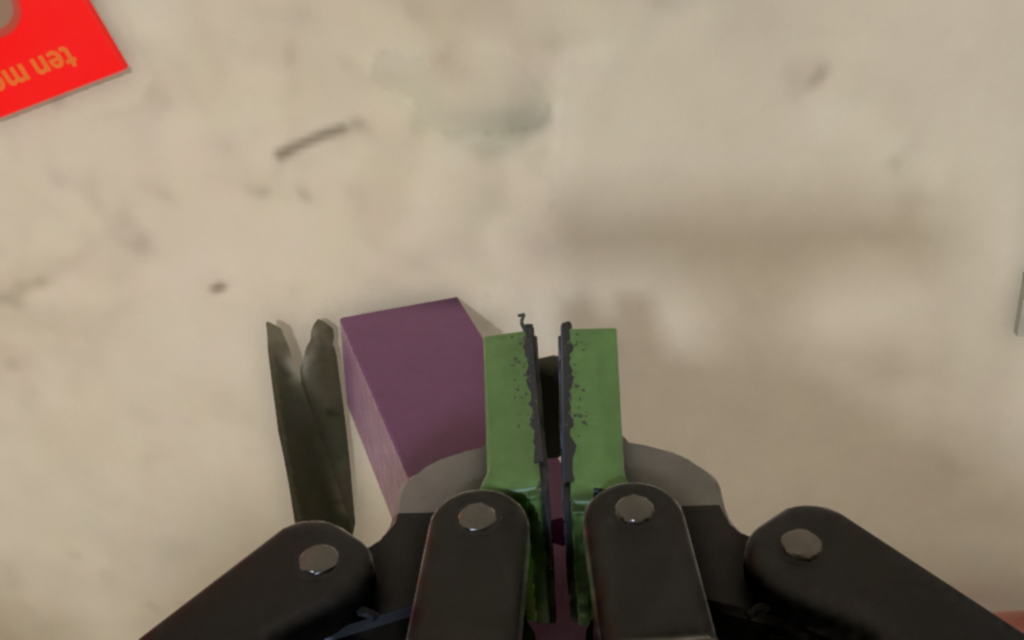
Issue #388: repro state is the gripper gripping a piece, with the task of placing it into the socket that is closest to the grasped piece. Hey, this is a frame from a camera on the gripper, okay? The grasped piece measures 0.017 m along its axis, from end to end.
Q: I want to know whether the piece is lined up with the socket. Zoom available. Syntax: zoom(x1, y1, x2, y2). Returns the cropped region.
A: zoom(360, 320, 680, 640)
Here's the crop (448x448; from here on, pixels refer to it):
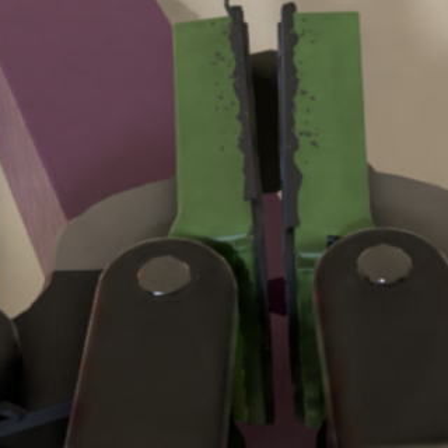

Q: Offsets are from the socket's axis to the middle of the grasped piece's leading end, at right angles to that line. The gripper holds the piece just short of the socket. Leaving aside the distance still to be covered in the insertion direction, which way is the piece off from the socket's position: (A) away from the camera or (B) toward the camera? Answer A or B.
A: A

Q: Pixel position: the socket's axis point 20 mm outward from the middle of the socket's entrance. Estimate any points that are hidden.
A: (291, 168)

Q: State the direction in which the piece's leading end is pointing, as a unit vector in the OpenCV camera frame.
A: [-0.02, 0.90, 0.44]

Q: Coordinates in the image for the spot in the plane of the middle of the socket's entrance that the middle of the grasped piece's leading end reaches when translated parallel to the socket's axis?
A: (261, 284)

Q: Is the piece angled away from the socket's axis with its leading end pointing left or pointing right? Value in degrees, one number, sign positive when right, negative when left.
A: 0

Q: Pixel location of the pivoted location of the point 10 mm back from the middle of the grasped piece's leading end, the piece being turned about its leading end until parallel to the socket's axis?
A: (269, 118)

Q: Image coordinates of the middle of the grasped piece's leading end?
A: (266, 186)

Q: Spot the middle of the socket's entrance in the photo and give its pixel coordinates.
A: (283, 295)

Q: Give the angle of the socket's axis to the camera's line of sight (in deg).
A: 45°

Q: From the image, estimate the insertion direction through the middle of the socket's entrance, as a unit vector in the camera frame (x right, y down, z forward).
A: [-0.02, 0.84, 0.54]

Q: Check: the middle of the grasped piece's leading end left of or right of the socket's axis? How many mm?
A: Left, 2.8 mm

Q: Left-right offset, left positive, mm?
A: 2.8 mm

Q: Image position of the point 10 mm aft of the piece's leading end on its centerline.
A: (269, 112)

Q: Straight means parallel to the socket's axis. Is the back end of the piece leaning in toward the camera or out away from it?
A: away

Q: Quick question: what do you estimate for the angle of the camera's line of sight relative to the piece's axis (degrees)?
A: 57°
